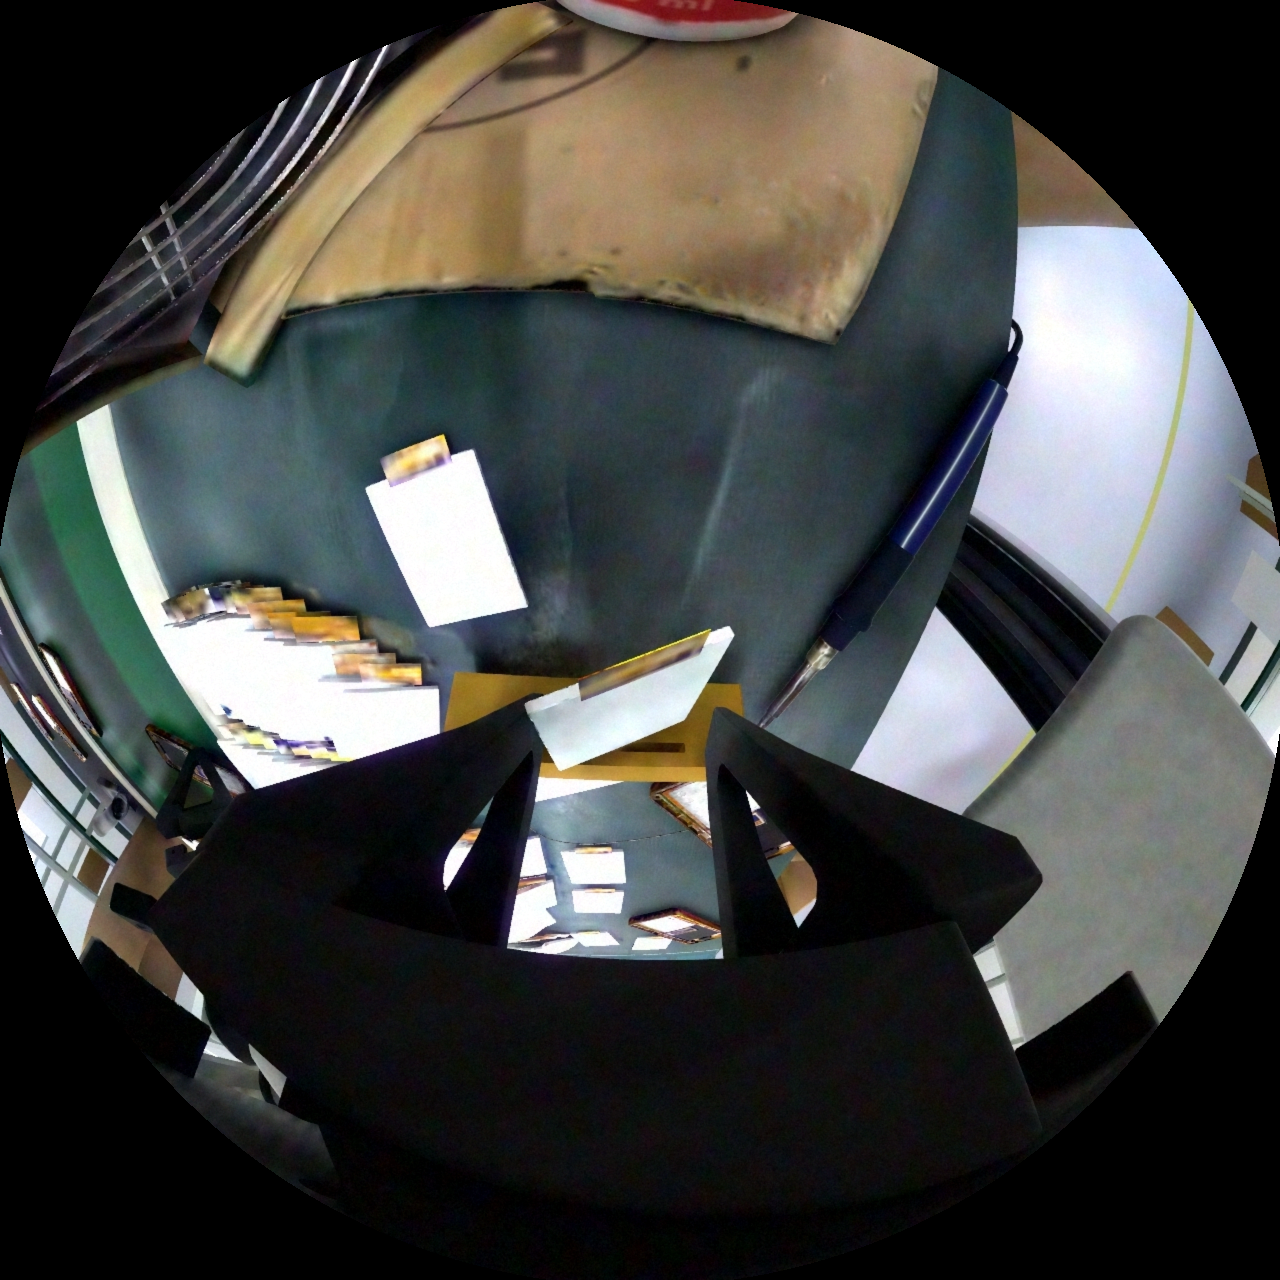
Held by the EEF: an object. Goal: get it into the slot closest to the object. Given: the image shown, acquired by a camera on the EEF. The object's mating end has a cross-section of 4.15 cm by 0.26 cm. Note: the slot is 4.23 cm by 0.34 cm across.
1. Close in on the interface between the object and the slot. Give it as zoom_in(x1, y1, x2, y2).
zoom_in(550, 520, 810, 780)
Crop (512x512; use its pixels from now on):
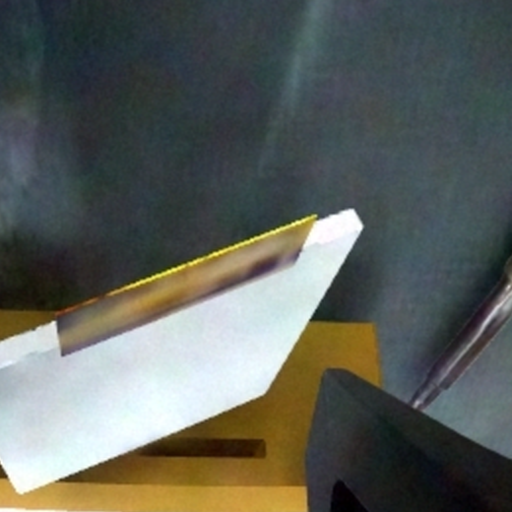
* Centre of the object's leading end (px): [142, 438]
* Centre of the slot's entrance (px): [139, 446]
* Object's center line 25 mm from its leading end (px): [152, 393]
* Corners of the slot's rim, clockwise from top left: [10, 430], [265, 438], [266, 458], [9, 450]
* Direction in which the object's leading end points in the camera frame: [-0.09, 0.44, 0.89]
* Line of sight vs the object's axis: 13°
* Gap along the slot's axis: 9.6 mm
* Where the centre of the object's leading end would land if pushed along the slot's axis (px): [138, 456]
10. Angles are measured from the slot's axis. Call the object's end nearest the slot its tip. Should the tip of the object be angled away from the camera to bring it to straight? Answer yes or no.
no
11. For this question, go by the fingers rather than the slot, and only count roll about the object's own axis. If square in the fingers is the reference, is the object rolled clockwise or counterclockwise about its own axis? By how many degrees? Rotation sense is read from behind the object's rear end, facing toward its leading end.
27° counterclockwise
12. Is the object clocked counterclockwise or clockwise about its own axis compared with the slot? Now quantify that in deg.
24° counterclockwise
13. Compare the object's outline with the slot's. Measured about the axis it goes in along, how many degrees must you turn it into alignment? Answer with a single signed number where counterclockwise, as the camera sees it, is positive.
-24 degrees
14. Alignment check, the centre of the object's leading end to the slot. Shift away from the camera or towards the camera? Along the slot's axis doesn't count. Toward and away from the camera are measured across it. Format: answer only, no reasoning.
Away
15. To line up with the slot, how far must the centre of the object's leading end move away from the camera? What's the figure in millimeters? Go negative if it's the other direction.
+1.9
